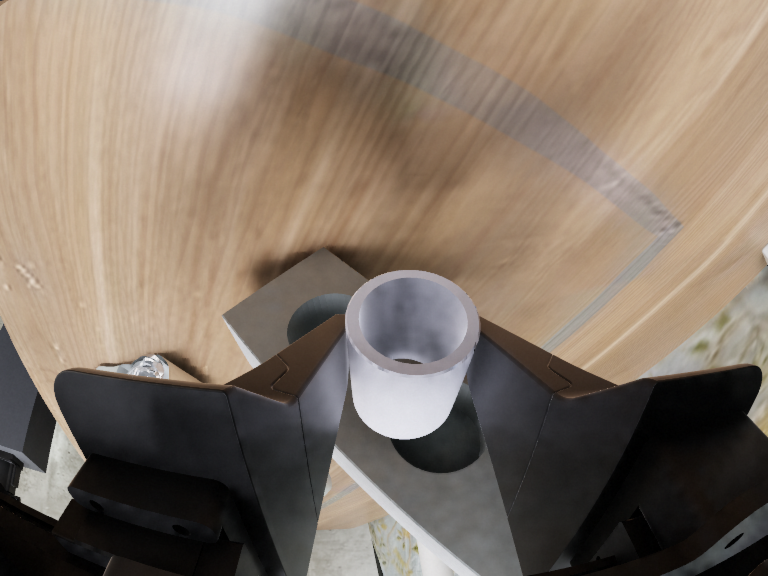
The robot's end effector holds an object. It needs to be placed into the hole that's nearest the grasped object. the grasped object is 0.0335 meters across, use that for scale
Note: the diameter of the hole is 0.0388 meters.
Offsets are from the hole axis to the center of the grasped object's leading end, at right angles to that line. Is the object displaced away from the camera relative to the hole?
Yes
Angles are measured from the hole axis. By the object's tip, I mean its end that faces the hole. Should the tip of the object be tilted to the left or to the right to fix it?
The tip should be tilted to the right.
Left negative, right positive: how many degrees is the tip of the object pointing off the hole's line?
-3°
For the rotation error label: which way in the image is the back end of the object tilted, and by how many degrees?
Right, 3°
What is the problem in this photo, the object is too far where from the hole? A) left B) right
A
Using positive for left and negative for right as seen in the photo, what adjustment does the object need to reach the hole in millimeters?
-14 mm
